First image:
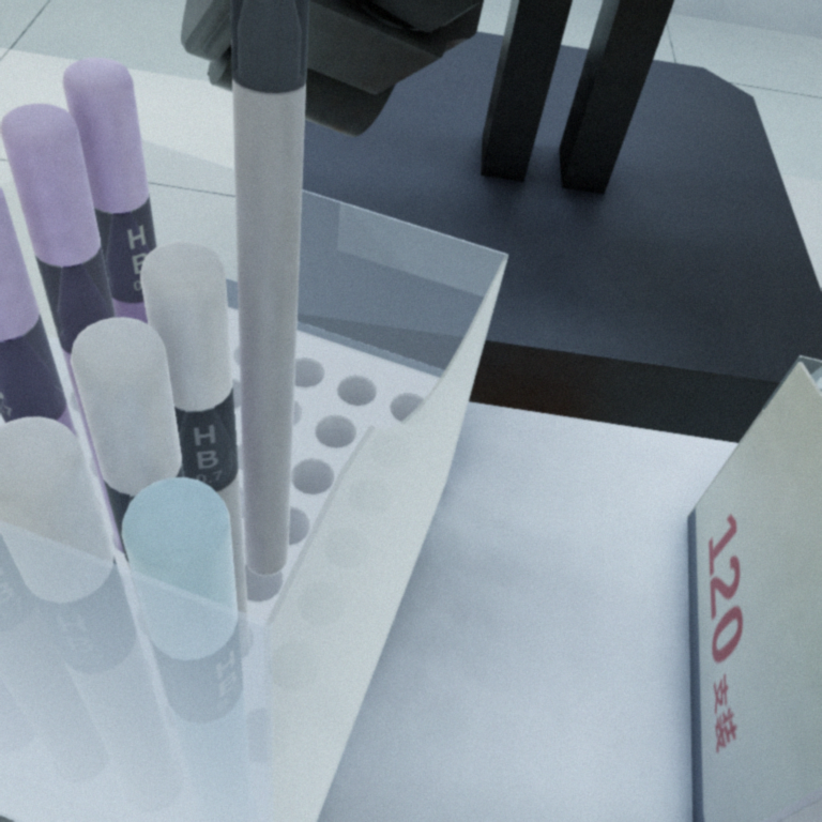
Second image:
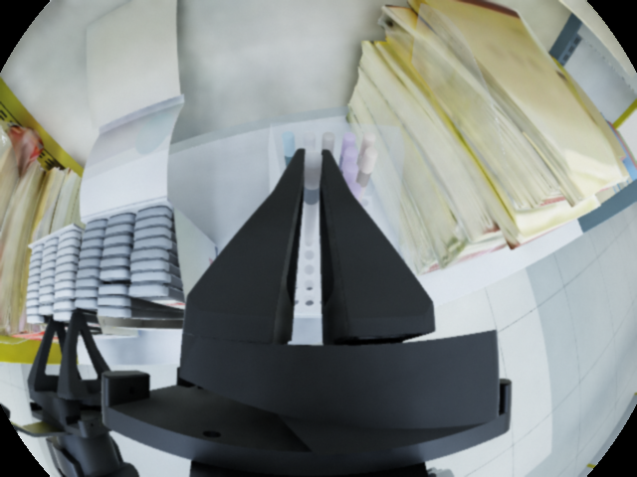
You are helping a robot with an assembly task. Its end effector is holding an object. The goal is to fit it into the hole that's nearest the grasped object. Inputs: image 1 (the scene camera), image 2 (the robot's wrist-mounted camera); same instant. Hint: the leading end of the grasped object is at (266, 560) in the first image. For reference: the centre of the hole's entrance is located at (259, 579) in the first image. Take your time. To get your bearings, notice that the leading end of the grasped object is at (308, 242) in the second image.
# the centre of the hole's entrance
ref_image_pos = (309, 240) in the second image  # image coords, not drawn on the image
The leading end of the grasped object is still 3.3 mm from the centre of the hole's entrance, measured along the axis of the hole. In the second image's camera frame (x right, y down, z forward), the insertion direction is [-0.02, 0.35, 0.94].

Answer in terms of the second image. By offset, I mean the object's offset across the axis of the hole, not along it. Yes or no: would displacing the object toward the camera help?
No
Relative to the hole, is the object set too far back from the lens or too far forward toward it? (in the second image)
Too far forward toward the lens, 2.8 mm.
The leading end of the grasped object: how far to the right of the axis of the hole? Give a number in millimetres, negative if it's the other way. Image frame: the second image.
-0.5
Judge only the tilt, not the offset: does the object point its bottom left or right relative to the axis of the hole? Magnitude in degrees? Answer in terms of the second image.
Left, 1°
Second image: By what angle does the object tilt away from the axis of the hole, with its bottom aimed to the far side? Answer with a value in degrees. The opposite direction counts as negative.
6
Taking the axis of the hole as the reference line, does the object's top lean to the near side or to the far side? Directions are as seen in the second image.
Near side
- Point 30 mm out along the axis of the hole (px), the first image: (256, 497)
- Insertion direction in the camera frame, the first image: [-0.12, 0.63, 0.77]
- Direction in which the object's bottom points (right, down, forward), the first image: [-0.12, 0.71, 0.70]
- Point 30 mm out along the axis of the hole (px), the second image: (308, 227)
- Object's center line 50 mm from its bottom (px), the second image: (309, 225)
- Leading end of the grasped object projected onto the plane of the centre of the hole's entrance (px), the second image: (308, 243)
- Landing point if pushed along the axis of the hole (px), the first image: (266, 568)
